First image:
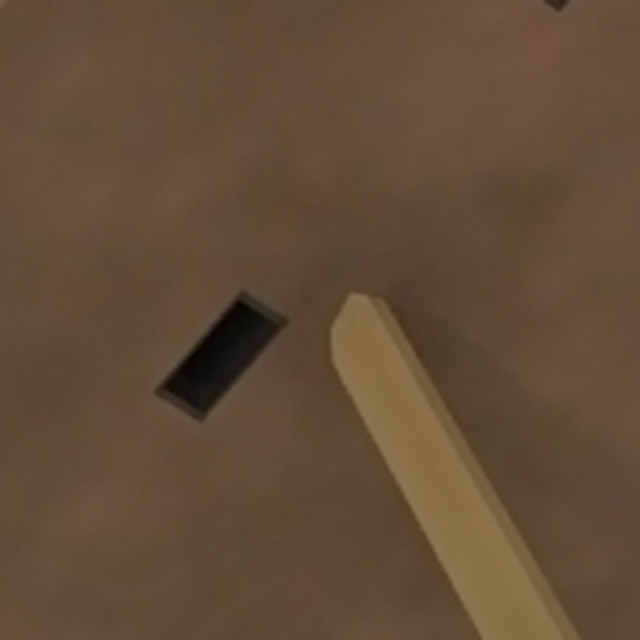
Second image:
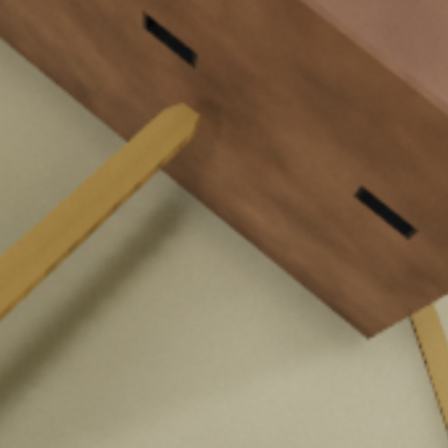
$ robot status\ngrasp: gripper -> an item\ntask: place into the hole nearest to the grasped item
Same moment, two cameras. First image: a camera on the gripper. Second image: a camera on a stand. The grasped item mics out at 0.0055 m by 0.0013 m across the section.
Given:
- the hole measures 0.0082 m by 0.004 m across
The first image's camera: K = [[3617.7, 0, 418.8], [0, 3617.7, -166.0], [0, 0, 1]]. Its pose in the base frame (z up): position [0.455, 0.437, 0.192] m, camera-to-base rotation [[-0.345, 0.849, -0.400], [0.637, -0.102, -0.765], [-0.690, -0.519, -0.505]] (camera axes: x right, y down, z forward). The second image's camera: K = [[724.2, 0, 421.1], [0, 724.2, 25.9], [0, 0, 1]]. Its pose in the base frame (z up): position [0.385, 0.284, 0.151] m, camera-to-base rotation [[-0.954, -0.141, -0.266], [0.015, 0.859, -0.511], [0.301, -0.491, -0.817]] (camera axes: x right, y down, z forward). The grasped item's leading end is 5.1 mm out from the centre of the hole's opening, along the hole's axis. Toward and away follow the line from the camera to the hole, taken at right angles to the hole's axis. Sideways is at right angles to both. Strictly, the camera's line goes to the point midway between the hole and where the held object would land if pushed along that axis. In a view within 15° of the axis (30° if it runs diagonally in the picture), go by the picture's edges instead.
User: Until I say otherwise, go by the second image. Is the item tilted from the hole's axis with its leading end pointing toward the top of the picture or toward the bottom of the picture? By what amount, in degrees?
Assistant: 1° down

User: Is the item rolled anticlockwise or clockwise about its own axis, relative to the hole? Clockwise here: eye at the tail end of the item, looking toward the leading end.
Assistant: anticlockwise

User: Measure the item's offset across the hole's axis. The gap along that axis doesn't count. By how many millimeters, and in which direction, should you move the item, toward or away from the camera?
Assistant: 0.7 mm away from the camera

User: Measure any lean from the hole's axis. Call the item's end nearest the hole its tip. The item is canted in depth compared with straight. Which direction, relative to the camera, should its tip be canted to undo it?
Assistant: Away from the camera
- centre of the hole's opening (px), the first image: (221, 356)
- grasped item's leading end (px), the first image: (348, 313)
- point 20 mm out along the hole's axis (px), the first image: (307, 521)
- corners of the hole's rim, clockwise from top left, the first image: (238, 299), (280, 325), (204, 413), (161, 387)
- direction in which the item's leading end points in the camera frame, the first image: [-0.32, -0.44, 0.84]
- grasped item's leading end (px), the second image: (191, 111)
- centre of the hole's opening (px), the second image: (169, 40)
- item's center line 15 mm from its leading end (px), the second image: (103, 193)
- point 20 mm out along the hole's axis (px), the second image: (50, 143)
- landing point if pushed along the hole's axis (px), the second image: (217, 86)
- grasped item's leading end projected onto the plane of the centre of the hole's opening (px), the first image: (325, 275)

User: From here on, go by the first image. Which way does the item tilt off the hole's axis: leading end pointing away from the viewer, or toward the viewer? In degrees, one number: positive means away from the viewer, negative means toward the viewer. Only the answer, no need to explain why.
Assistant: -2

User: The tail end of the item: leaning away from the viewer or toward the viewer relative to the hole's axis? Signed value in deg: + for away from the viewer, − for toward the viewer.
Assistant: 2
